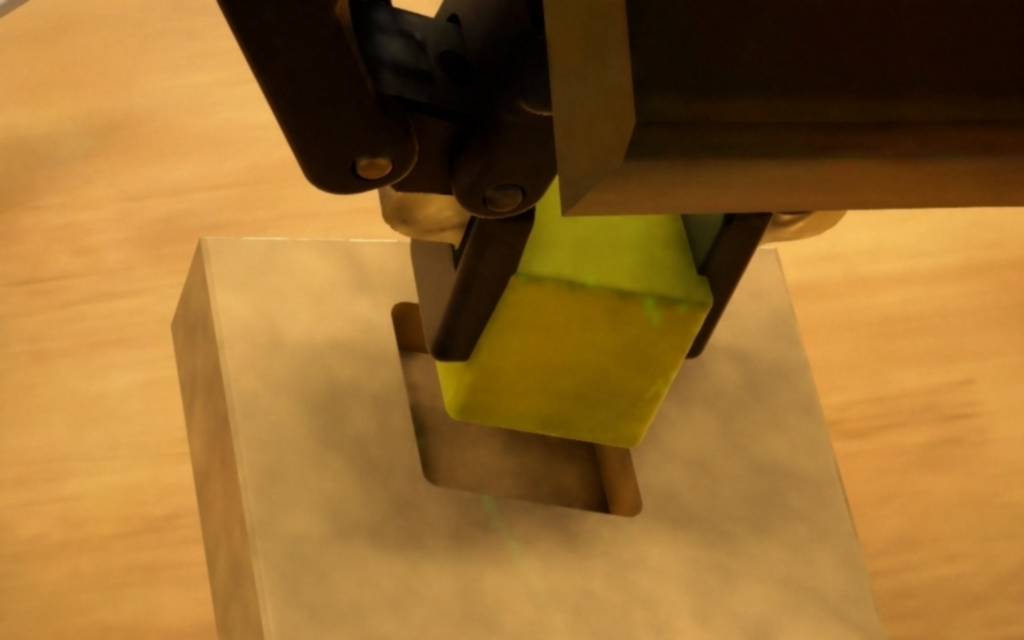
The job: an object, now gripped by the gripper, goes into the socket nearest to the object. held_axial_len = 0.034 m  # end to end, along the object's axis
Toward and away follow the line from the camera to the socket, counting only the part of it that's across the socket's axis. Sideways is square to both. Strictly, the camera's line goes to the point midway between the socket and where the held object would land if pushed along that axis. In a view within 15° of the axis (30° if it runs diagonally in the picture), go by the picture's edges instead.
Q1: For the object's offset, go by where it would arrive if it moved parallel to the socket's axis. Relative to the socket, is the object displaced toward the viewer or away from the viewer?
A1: Away from the viewer

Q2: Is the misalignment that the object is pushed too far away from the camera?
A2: Yes

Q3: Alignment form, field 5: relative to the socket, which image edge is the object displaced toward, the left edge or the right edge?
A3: Left edge

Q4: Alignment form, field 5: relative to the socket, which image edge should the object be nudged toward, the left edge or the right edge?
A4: Right edge

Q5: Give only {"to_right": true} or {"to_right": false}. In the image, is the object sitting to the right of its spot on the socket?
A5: {"to_right": false}
